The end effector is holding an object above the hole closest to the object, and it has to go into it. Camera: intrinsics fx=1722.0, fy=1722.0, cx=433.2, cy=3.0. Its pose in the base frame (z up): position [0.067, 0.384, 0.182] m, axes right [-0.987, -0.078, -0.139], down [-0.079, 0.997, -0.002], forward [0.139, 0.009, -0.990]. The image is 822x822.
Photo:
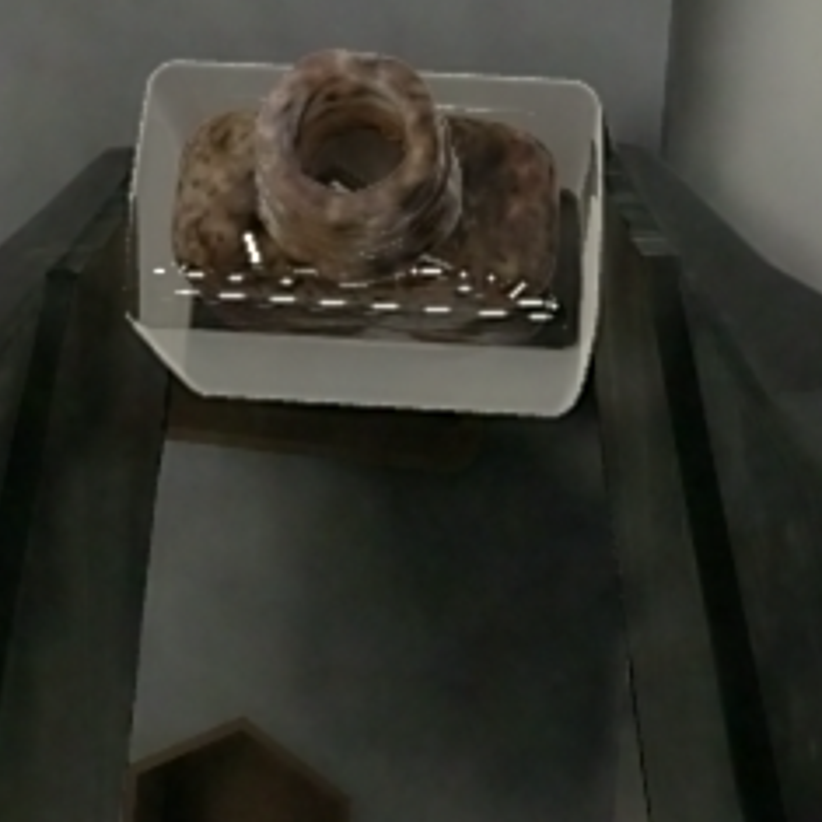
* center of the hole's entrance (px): (273, 318)
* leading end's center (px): (387, 293)
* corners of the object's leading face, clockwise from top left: (209, 175), (584, 195), (577, 419), (183, 396)
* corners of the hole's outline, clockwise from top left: (95, 179), (477, 216), (457, 460), (77, 416)
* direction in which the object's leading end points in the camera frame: [0.03, 0.38, 0.92]
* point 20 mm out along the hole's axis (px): (218, 361)
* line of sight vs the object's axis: 13°
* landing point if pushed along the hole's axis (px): (402, 279)
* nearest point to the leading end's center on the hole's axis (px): (252, 334)

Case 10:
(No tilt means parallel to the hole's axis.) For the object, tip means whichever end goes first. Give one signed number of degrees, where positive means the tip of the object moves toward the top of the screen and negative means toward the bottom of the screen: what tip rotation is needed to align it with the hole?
23

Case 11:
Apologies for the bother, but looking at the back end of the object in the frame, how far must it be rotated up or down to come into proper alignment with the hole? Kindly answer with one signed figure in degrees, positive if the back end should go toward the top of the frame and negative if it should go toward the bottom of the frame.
-23°

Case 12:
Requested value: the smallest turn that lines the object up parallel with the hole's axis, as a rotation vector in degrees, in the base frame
[-23, 4, 0]

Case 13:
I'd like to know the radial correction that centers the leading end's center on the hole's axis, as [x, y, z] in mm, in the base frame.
[11.9, 4.9, 0.0]

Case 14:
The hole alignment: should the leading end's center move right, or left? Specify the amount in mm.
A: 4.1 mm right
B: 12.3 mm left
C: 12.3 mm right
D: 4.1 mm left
B

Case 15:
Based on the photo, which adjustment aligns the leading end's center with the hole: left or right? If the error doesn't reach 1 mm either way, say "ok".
left

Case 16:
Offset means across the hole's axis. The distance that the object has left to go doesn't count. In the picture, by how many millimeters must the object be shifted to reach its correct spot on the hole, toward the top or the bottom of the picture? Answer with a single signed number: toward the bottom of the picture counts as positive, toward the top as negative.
+3.9 mm

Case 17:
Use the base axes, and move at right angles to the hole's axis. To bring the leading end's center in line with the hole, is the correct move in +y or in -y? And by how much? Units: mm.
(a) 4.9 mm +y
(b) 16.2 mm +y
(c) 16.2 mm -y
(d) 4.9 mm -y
a

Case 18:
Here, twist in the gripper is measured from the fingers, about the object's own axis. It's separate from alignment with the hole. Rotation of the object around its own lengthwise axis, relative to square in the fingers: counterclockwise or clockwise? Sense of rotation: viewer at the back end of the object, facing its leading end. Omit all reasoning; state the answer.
clockwise

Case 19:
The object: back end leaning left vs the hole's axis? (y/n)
no

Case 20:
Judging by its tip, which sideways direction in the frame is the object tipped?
Left

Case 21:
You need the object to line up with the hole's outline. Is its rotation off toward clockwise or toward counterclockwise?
It's off toward counterclockwise.

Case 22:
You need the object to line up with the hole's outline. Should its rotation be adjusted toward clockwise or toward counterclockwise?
It should be adjusted toward clockwise.

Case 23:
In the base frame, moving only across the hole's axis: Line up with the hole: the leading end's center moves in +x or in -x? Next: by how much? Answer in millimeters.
+x, 11.9 mm
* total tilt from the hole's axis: 23°
